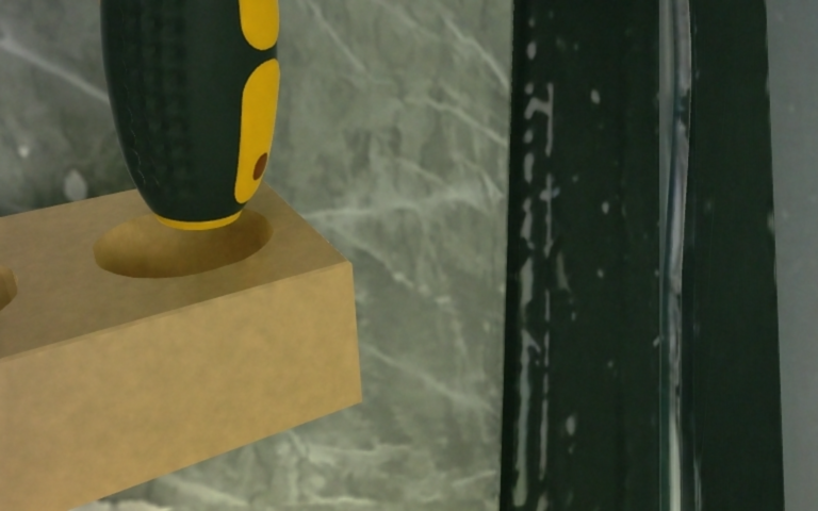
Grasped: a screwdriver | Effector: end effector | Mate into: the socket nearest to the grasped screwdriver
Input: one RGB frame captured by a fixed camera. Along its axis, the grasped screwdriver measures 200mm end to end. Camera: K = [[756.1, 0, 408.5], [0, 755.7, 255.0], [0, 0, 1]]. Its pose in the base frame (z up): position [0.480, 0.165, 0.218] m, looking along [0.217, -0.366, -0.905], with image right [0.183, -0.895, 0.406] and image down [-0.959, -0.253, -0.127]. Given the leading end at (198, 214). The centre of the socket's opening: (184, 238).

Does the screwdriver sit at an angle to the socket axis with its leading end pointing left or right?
left
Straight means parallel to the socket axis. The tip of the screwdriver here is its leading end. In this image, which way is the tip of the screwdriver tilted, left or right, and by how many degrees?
Left, 6.6 degrees
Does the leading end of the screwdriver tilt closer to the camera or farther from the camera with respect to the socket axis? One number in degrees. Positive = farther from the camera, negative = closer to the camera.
+3.5
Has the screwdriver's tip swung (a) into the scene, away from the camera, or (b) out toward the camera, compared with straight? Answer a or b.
a
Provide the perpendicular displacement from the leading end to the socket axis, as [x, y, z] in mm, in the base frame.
[-2.7, 3.2, 1.2]
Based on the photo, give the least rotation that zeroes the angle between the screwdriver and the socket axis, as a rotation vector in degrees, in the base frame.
[-5, 3, 5]
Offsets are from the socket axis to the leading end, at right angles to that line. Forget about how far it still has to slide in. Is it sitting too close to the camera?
No
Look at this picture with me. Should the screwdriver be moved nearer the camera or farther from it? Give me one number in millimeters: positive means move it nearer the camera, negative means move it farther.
+2.2 mm
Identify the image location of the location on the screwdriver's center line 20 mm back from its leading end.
(195, 124)
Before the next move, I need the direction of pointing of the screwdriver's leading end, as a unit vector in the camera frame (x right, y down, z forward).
[-0.10, 0.87, 0.49]
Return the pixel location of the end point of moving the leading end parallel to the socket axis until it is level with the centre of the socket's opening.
(201, 231)
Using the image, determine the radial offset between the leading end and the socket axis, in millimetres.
4.3
